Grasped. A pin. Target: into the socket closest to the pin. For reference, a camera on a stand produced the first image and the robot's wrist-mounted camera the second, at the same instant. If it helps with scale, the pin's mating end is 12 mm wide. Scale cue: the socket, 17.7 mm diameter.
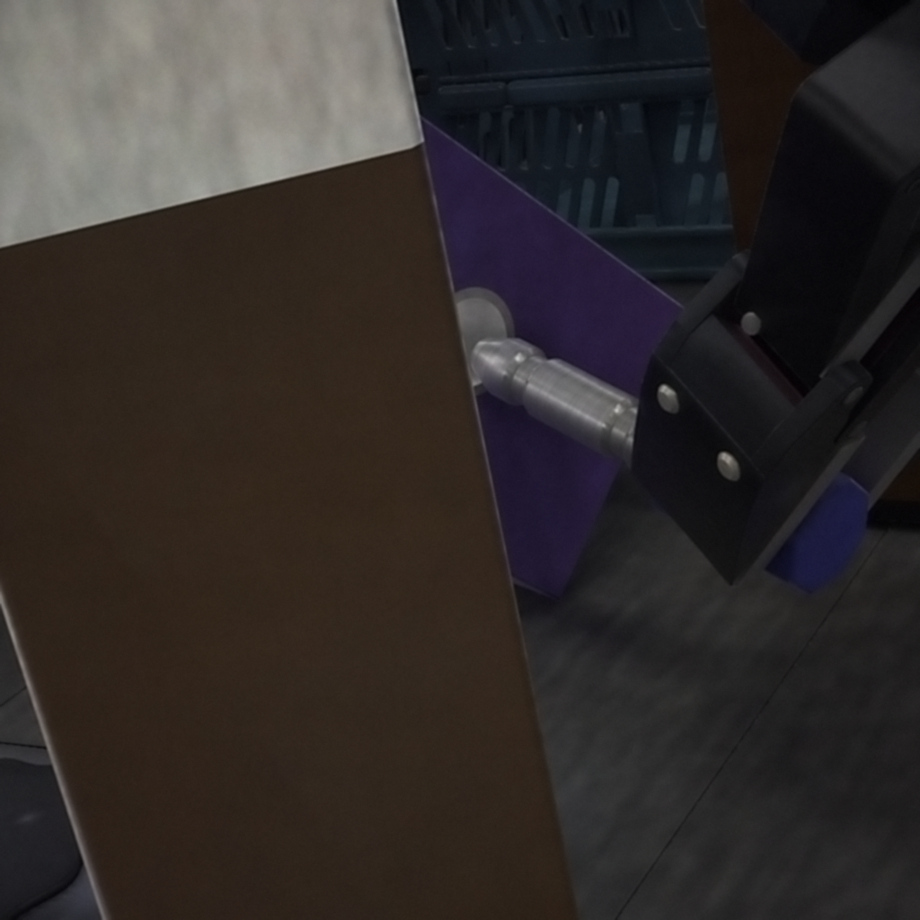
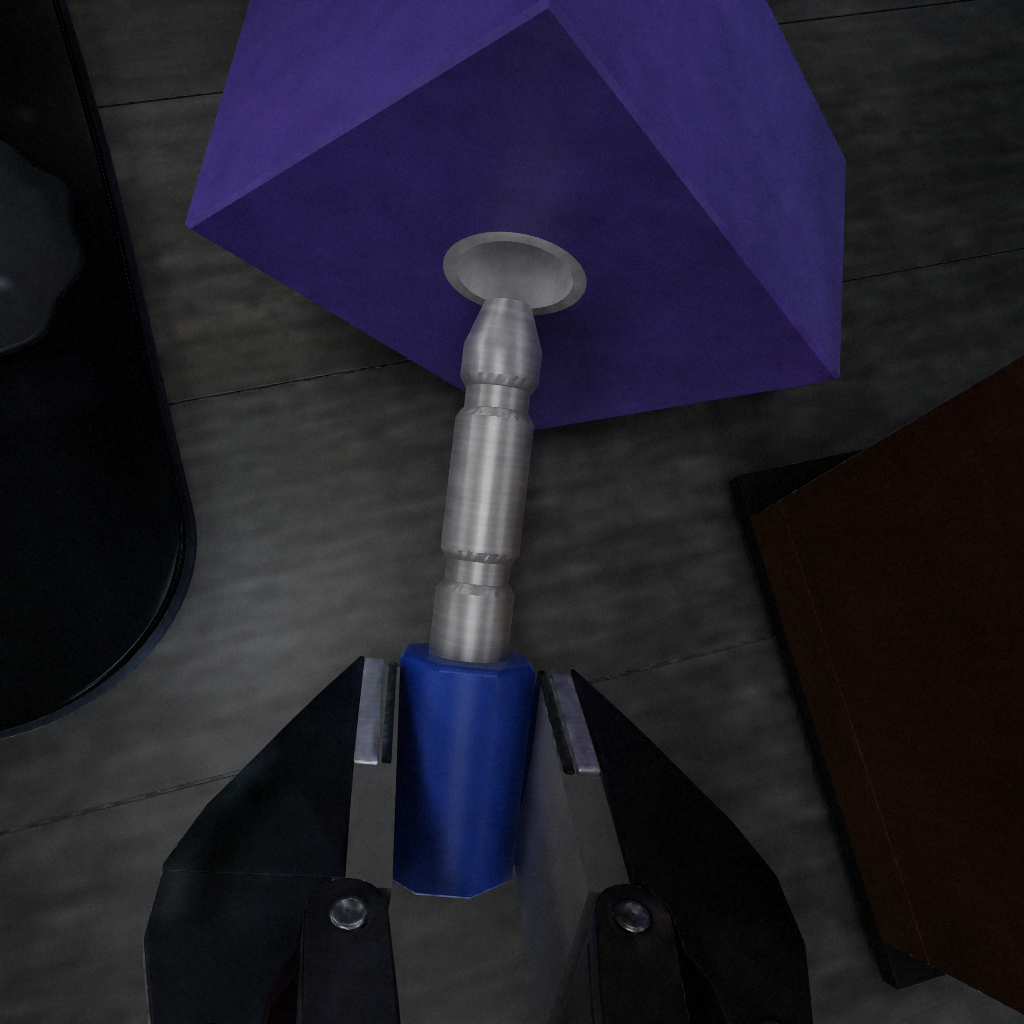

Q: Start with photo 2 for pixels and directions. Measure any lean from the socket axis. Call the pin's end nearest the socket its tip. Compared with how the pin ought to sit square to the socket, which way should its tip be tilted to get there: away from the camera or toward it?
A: Away from the camera
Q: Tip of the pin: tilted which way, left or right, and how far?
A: 2° to the left
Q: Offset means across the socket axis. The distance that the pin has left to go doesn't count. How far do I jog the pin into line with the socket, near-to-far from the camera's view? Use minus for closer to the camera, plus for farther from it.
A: -2 mm
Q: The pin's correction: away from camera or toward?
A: Toward the camera.
